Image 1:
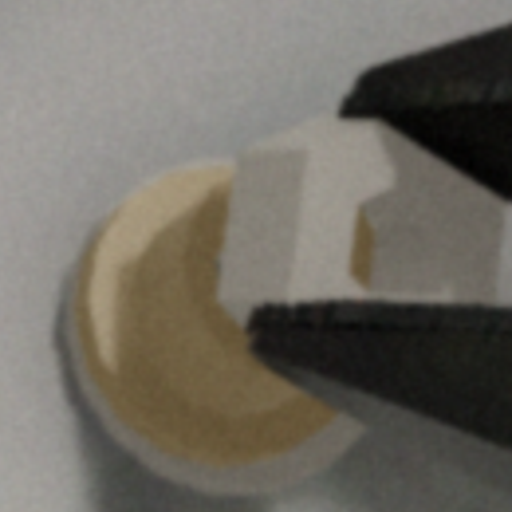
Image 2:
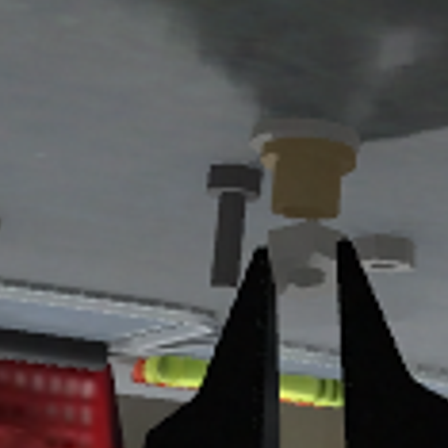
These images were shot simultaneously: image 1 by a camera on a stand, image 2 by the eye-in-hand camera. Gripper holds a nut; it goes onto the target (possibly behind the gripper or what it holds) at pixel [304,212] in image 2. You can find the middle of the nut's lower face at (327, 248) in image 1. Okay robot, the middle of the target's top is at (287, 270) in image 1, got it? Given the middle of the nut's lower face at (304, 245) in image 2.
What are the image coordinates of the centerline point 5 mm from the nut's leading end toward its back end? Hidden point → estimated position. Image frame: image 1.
(400, 248)
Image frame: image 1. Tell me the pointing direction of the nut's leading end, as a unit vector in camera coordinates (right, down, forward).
[-0.58, 0.07, 0.81]
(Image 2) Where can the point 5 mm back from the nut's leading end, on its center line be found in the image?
(306, 277)
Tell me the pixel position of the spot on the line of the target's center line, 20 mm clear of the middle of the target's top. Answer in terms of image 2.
(294, 358)
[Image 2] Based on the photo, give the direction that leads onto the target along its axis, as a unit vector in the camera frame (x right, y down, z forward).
[0.07, -0.90, 0.43]
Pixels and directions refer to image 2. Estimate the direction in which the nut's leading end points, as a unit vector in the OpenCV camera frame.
[-0.03, -0.69, 0.72]
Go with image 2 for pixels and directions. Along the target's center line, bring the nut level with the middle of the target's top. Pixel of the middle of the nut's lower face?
(307, 212)
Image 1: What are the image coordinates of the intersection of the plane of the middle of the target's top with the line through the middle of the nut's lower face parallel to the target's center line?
(286, 277)
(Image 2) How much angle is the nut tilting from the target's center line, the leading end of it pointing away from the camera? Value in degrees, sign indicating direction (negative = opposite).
21
